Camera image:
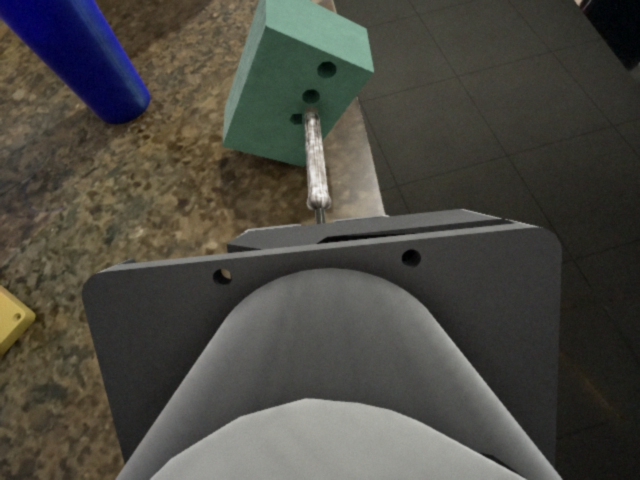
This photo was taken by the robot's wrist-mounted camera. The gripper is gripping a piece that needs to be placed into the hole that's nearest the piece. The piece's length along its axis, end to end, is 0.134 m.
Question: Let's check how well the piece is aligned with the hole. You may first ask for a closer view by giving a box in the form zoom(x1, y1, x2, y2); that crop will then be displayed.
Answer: zoom(270, 70, 370, 170)
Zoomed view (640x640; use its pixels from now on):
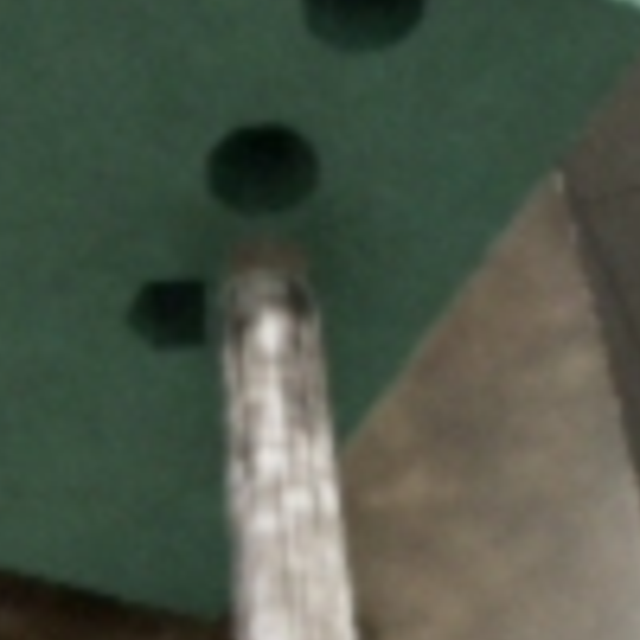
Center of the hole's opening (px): (262, 170)
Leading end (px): (261, 257)
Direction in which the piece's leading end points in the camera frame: [-0.08, -0.91, 0.40]
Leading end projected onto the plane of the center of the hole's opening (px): (258, 225)
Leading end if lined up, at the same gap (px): (264, 203)
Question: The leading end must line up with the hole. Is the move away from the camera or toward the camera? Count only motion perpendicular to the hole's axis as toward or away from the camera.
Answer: Toward
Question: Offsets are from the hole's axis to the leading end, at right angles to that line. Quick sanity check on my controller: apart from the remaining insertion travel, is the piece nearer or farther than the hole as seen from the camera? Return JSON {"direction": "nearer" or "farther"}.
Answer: {"direction": "farther"}
